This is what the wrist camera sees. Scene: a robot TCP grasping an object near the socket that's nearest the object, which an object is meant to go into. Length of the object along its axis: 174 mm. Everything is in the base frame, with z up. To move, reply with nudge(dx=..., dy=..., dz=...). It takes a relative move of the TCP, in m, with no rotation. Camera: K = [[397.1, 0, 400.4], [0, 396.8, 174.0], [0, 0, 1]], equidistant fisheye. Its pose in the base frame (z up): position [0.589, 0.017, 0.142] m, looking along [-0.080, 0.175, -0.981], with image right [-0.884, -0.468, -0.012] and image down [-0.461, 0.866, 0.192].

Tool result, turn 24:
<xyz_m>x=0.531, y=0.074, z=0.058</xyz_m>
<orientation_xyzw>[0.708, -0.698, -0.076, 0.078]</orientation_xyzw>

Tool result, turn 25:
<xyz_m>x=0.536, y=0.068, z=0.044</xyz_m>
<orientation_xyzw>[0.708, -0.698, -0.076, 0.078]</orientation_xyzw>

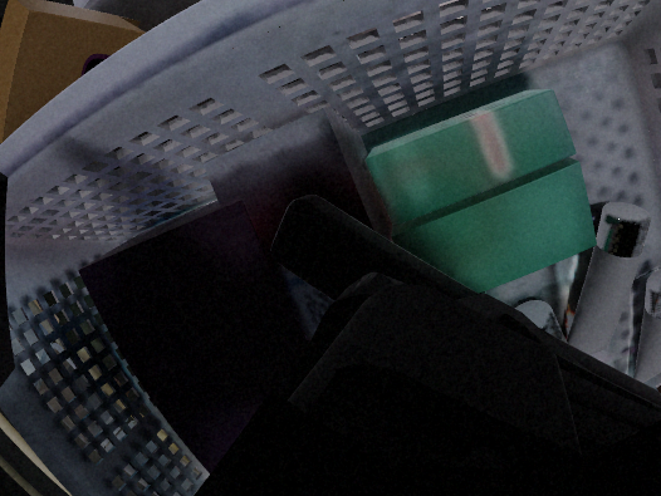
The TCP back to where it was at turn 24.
nudge(dx=-0.005, dy=0.006, dz=0.014)
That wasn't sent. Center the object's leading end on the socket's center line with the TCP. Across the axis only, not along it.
nudge(dx=0.000, dy=0.003, dz=-0.002)
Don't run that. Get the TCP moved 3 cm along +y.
nudge(dx=0.000, dy=0.030, dz=0.000)
